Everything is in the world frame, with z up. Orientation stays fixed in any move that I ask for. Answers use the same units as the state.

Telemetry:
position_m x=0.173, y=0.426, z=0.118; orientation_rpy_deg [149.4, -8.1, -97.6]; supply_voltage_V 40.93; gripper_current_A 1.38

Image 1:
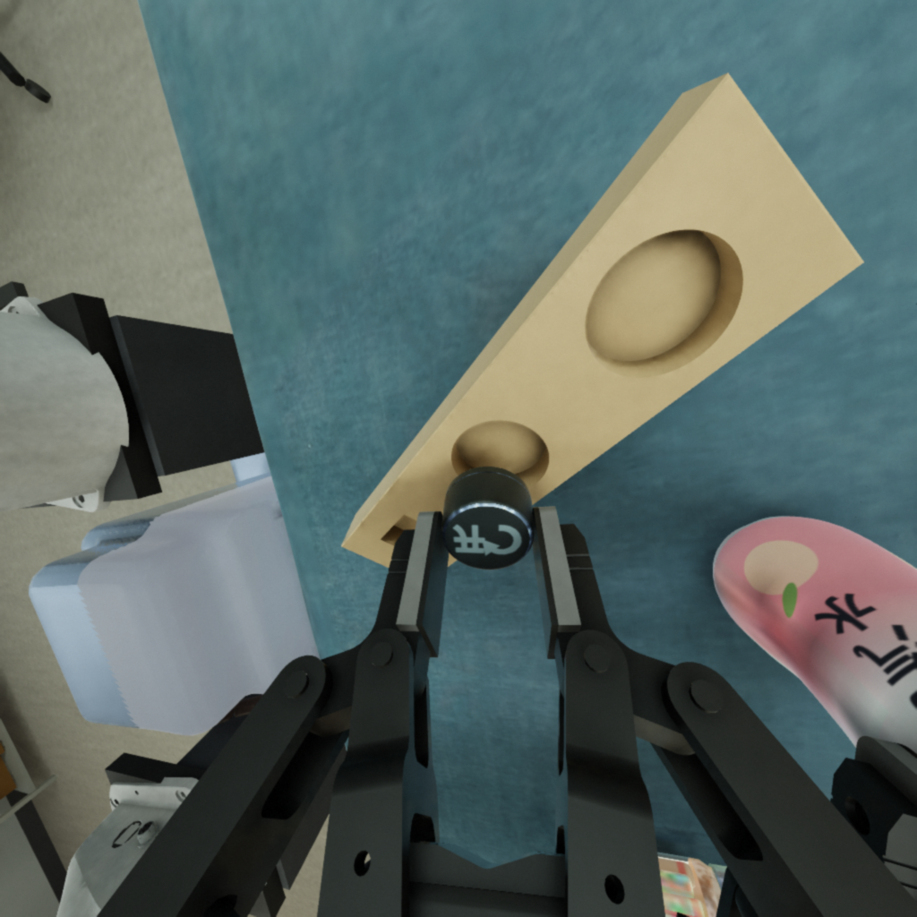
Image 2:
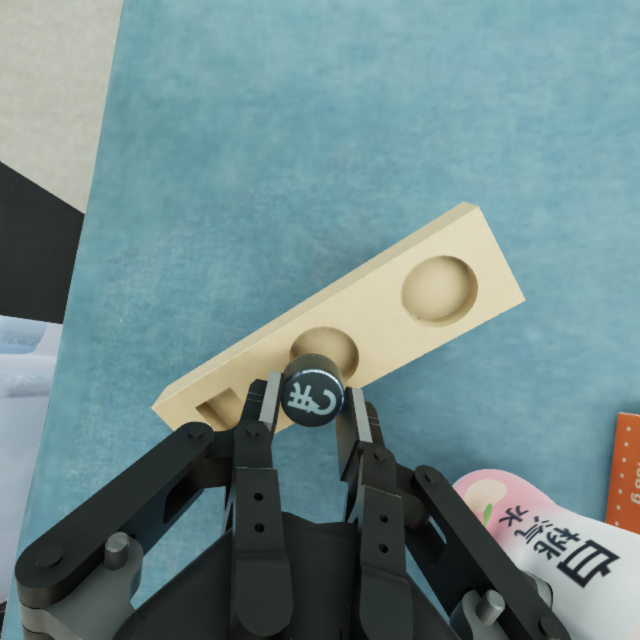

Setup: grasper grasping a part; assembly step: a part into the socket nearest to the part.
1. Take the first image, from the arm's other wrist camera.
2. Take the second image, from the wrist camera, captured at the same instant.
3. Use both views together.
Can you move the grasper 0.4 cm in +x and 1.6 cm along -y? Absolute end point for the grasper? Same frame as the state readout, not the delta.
x=0.177, y=0.410, z=0.118
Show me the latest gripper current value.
1.38 A
